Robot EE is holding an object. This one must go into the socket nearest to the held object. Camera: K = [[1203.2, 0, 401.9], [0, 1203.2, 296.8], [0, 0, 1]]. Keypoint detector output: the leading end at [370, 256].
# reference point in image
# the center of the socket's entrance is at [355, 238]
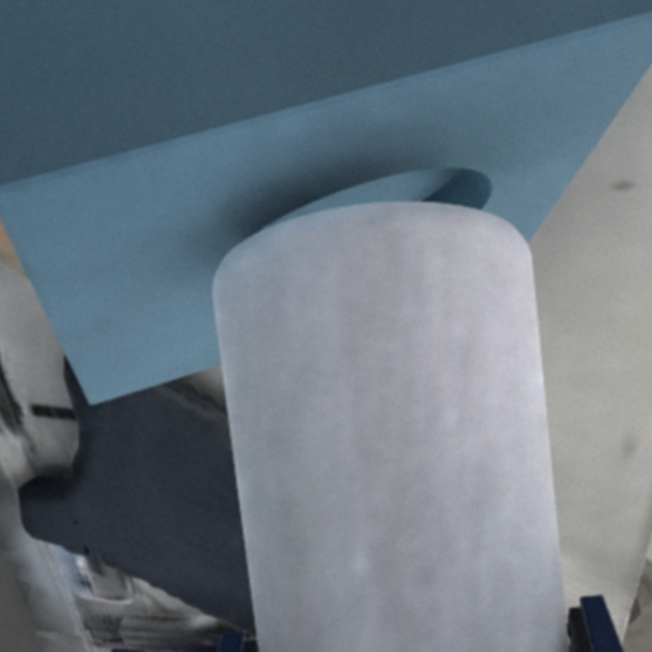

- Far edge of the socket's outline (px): [369, 275]
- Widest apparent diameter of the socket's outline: 295 px
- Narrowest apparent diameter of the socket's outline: 89 px
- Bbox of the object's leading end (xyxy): [219, 193, 519, 306]
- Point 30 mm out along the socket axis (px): [407, 378]
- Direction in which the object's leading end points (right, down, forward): [-0.11, -0.94, 0.32]
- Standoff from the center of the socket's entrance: 12 mm
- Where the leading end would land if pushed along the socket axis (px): [348, 197]
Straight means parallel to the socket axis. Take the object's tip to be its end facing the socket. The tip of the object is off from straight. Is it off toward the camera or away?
away
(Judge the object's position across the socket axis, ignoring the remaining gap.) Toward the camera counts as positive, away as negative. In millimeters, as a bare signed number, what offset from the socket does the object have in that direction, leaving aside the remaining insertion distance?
24
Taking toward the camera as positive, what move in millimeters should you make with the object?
-24 mm
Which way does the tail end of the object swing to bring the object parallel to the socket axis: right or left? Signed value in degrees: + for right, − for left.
13
